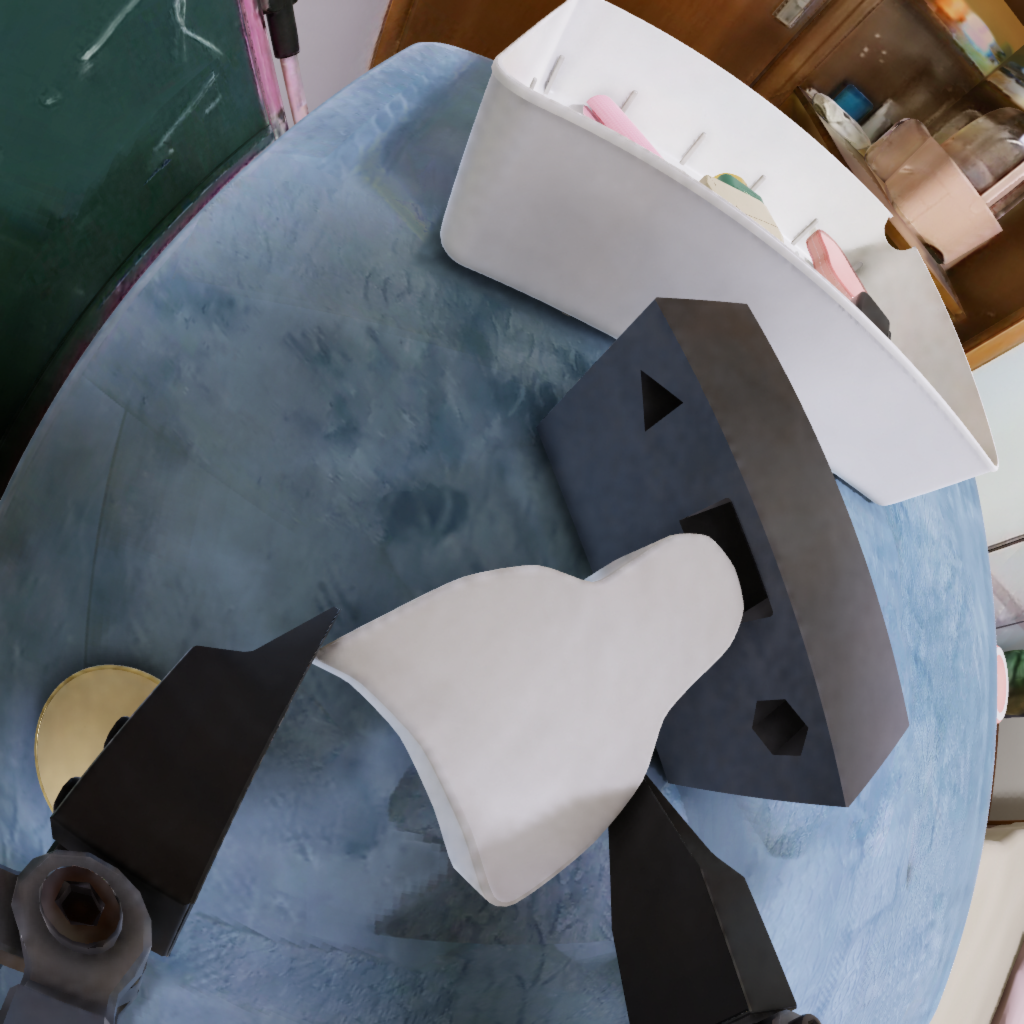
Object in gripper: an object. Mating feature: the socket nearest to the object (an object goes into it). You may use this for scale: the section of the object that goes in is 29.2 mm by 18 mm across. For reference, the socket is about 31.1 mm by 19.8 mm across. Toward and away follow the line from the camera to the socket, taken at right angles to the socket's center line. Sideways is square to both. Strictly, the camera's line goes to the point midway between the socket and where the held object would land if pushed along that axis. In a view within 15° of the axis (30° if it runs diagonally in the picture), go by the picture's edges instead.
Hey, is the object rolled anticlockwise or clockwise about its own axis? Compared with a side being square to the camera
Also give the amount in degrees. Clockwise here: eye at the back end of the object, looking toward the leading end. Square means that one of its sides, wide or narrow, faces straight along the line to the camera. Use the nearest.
14 deg clockwise

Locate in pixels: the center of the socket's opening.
(725, 565)

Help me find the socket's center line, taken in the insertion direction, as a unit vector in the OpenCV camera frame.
[0.86, -0.23, 0.45]

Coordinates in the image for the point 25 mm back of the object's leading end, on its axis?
(644, 623)

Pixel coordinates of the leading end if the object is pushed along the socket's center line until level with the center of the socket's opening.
(726, 566)

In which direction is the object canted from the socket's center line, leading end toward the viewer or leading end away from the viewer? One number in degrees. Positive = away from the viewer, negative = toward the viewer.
1

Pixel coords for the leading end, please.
(709, 574)

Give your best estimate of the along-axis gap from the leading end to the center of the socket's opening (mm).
6.8

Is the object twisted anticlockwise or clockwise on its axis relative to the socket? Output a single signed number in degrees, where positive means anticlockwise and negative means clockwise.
0

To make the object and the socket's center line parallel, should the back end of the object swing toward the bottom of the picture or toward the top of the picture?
up

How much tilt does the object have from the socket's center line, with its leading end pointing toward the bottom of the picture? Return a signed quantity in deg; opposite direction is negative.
-8

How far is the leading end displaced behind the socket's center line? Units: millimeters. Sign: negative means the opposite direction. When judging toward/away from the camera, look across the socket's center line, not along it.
-0.3

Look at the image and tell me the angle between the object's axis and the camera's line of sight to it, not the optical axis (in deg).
44
